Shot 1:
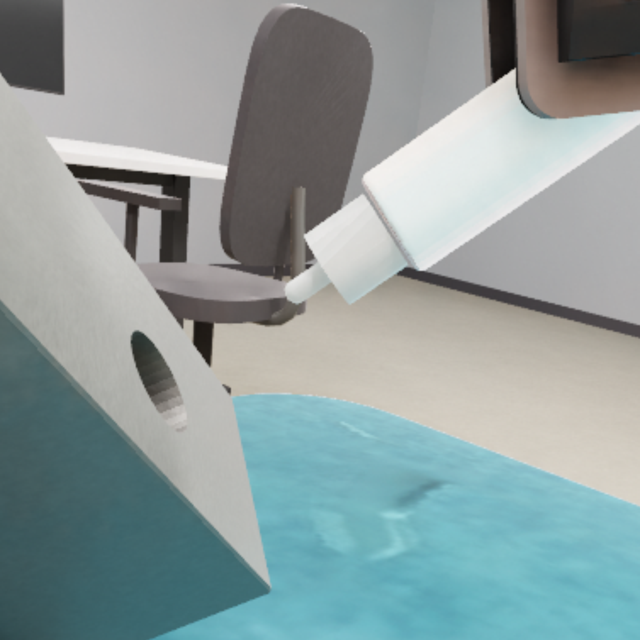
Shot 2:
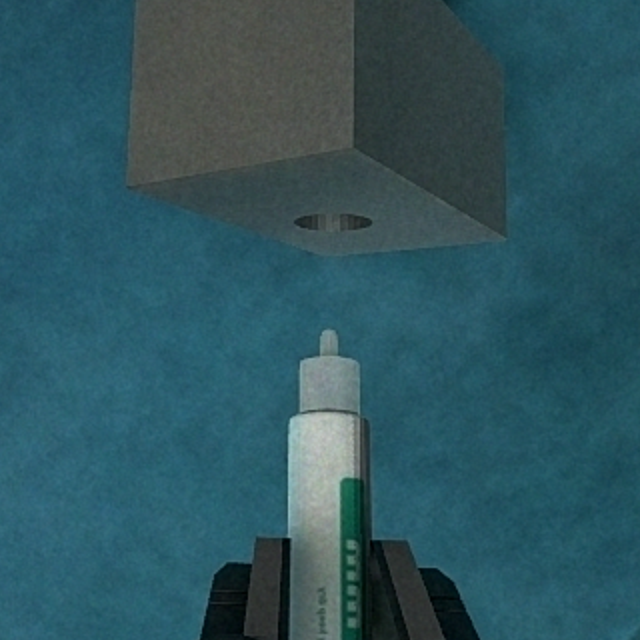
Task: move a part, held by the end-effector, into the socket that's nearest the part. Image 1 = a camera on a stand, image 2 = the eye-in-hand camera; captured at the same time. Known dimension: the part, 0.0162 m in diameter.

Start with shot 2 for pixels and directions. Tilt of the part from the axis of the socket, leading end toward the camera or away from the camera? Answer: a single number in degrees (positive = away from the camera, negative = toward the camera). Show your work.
If it were straight, the part would be seen about 84° from end-on
It's seen about 73° from end-on
Its tail end leans 84 - 73 = 11° toward the camera, so its leading end points away from the camera
=> +11

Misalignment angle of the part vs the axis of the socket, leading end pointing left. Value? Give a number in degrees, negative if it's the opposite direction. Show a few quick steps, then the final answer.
Leading end at [329, 329]
50 mm back along its center line: [329, 582]
If it were straight, that would be at [325, 576]
The difference has a component of 4.2 px right
At about 5.15 px/mm, that's 4.2 / 5.15 = 0.8 mm
Its tail end leans asin(0.8 / 50) = 1° that way, so its leading end points left
=> +1

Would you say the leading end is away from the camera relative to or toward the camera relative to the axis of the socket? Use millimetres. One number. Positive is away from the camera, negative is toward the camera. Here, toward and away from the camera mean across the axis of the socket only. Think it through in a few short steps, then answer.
Shot 2: leading end at [329, 329], socket at [333, 222]
Shot 1: leading end at [287, 297], socket at [160, 382]
Let g be the gap along the axis, d the offset away from shot 2's camera, and s the offset to the right in shot 2
s ≈ -0.6 mm
In shot 2 it looks 22.4 mm out along the axis: 0.97 g + 0.22 d = 22.4
In shot 1 it looks -4.4 mm across the axis (down is positive): 0.98 d - 0.22 s = -4.4
Solving: g = 24.1 mm, d = -4.6 mm
=> -4.6

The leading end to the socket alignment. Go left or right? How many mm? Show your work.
Leading end at [329, 329], socket at [333, 222]
Gap along the axis ≈ 24.1 mm
Pushed straight in, it lands at [330, 217]
Its miss has a component of 2.8 px left
Scale that way ≈ 4.61 px/mm
Offset = 2.8 / 4.61 = 0.6 mm
=> right, 0.6 mm

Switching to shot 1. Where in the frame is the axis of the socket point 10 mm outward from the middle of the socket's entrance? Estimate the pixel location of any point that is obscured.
[217, 358]

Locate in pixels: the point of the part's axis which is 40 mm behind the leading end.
[510, 143]

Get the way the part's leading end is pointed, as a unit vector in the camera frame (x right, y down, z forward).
[-0.84, 0.53, 0.15]

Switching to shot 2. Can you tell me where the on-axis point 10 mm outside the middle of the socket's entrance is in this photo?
[332, 267]

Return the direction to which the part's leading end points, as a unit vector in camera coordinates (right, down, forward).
[0.03, -0.94, 0.35]

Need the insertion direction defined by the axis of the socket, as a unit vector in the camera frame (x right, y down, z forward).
[0.03, -0.99, 0.15]

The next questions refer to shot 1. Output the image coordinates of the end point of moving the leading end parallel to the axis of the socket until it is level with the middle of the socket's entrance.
[145, 357]
